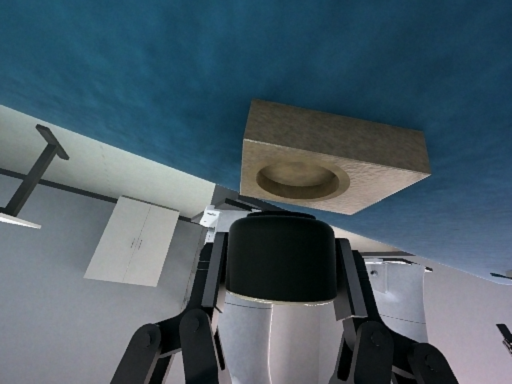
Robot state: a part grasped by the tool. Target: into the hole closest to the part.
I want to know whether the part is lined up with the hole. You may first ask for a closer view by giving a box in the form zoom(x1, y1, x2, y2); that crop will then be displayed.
zoom(130, 40, 430, 340)
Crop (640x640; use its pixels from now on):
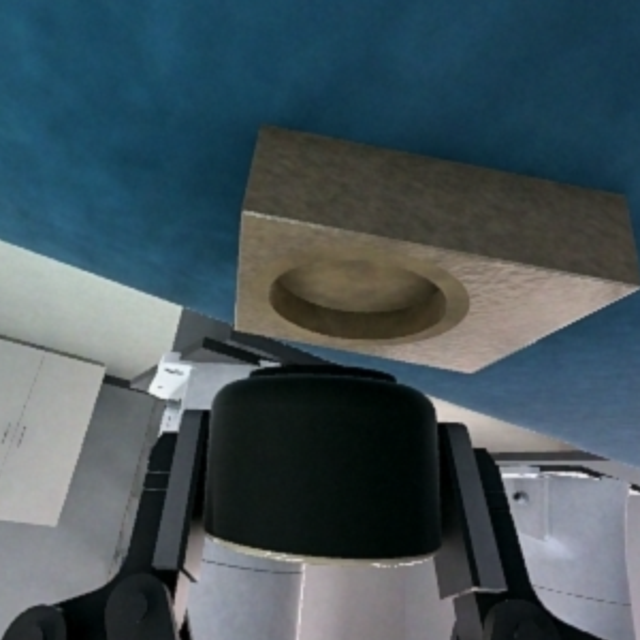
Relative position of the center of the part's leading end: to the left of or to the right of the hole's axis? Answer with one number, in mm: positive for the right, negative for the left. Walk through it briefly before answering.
Leading end at (321, 377), hole at (353, 306)
Gap along the axis ≈ 34.8 mm
Pushed straight in, it lands at (333, 268)
Its miss has a component of 23.9 px to the left
Scale that way ≈ 3.06 px/mm
Offset = 23.9 / 3.06 = 7.8 mm
Answer: -7.8
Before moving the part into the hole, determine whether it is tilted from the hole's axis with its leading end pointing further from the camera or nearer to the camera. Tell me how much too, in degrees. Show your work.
If it were straight, the part would be seen about 73° from end-on
It's seen about 81° from end-on
Its rear end leans 81 - 73 = 8° further from the camera, so its leading end points nearer to the camera
Answer: 8° nearer
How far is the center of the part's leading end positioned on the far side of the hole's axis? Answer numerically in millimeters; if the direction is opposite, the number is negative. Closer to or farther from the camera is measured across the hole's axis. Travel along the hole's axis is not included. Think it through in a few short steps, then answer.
Leading end at (321, 377), hole at (353, 306)
Gap along the axis ≈ 34.8 mm
Pushed straight in, it lands at (333, 268)
Its miss has a component of 36.0 px nearer to the camera
Scale that way ≈ 1.44 px/mm
Offset = 36.0 / 1.44 = 25.0 mm
Answer: -25.0
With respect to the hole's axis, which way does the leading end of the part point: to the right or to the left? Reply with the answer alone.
Left
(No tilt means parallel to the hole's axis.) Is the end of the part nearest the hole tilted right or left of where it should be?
left
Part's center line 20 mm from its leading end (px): (319, 453)
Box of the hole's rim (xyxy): [267, 259, 447, 340]
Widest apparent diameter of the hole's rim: 180 px
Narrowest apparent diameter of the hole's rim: 79 px
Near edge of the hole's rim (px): (360, 260)
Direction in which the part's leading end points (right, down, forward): [0.05, -0.96, 0.27]
